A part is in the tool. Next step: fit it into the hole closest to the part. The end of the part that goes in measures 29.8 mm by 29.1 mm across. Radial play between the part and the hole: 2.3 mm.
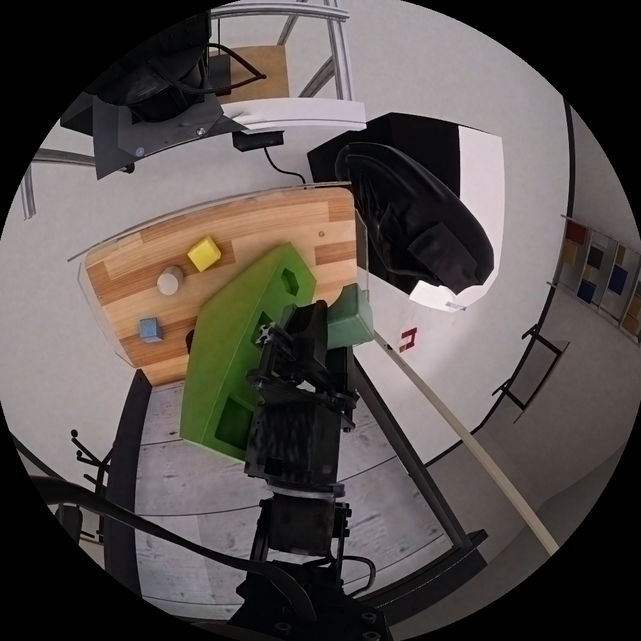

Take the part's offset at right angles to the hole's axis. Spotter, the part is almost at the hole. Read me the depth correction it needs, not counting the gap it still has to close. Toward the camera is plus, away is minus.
-5 mm
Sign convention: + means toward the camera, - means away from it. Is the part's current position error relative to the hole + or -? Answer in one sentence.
The error is +.
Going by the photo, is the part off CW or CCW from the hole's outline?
It's off 5° CCW.
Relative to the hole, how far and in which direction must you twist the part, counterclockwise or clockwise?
Twist it 5° clockwise.
